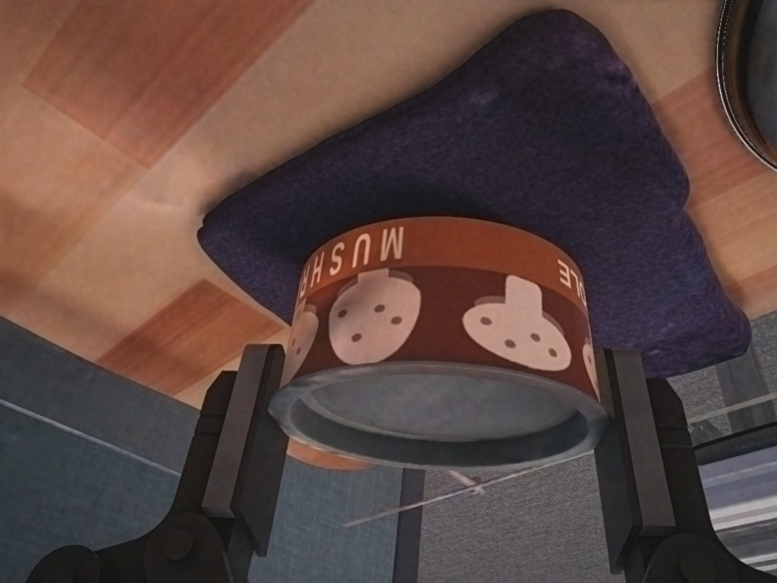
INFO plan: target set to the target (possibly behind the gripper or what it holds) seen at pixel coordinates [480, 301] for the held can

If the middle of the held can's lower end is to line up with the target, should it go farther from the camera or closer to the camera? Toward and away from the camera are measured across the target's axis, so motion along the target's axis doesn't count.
farther
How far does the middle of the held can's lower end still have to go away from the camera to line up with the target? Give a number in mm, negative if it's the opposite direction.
13.0
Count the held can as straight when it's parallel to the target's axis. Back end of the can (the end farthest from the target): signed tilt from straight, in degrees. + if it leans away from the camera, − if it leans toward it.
12°
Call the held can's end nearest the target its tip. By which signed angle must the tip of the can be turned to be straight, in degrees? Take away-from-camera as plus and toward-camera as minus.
+12°
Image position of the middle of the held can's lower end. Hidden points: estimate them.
[440, 293]
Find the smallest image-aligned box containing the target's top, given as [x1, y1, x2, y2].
[168, 13, 758, 441]
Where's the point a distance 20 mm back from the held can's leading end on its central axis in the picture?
[436, 378]
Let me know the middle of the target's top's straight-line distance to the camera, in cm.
16.7 cm
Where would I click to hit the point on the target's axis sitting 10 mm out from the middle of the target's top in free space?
[480, 334]
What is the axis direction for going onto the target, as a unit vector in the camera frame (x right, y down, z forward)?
[0.08, -0.77, 0.64]
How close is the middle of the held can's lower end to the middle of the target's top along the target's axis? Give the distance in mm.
8.7 mm
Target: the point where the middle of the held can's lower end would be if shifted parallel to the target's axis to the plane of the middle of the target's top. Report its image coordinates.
[441, 264]
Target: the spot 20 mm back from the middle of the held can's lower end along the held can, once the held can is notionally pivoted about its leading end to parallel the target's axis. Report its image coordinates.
[436, 369]
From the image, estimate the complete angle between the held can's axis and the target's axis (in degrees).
12
